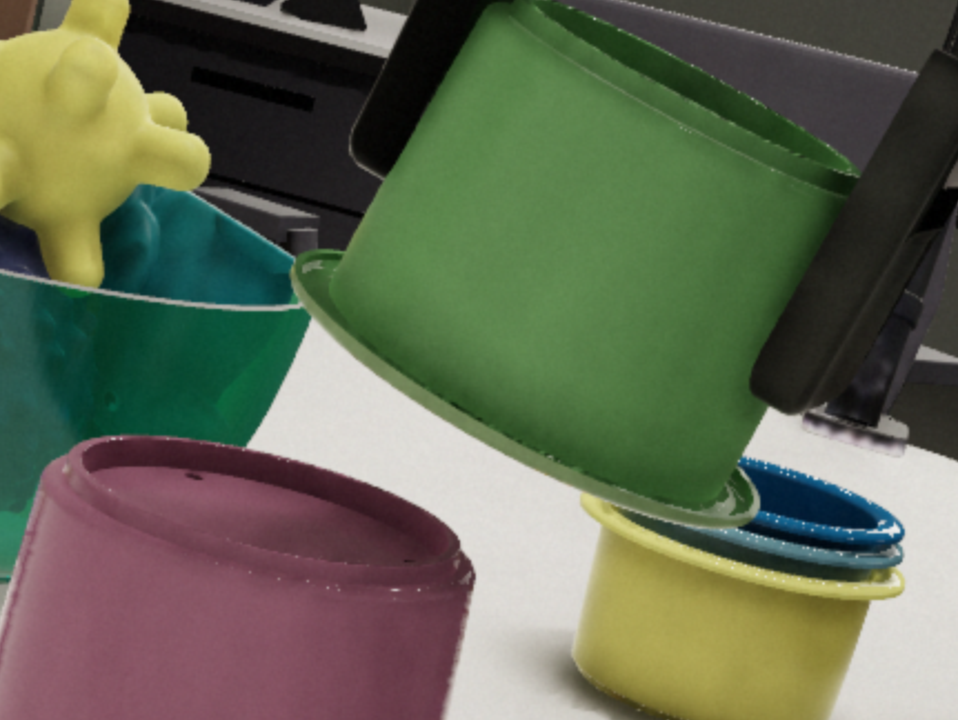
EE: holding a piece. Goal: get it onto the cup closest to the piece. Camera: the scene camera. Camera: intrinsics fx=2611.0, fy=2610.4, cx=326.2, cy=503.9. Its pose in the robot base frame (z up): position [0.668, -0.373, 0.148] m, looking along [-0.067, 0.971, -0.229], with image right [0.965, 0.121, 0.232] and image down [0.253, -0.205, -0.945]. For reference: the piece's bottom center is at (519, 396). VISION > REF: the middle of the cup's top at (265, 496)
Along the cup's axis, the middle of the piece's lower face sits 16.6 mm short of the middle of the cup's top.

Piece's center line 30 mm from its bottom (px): (657, 143)
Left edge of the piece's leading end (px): (286, 276)
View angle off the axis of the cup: 77°
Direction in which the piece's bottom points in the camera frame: [-0.45, 0.85, 0.29]
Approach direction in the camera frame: [-0.23, 0.95, 0.23]
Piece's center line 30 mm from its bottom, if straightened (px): (592, 116)
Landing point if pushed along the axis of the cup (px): (480, 545)
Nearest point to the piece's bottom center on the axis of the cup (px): (302, 345)
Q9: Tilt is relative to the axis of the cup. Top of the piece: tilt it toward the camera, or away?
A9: Away
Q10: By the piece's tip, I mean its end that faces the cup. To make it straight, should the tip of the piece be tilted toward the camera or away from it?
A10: The tip should be tilted 4° toward the camera.
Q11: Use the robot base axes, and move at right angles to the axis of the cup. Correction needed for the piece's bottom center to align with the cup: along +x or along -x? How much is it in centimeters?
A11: -x, 2.32 cm
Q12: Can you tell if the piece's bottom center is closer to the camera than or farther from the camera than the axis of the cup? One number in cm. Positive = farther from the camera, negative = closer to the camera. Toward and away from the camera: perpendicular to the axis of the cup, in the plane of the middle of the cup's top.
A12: 0.20
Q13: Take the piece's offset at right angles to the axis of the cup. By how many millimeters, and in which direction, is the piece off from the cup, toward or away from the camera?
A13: 2.0 mm away from the camera
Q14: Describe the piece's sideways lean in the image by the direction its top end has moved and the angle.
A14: Right, 14°
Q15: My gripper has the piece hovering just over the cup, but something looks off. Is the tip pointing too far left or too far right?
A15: Too far left.
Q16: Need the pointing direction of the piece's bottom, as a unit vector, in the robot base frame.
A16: [-0.24, 0.05, -0.97]
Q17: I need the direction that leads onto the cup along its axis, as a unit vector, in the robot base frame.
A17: [0.00, 0.00, -1.00]
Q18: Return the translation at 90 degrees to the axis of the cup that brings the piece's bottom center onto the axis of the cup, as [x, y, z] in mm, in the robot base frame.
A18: [-23.2, -3.1, 0.0]
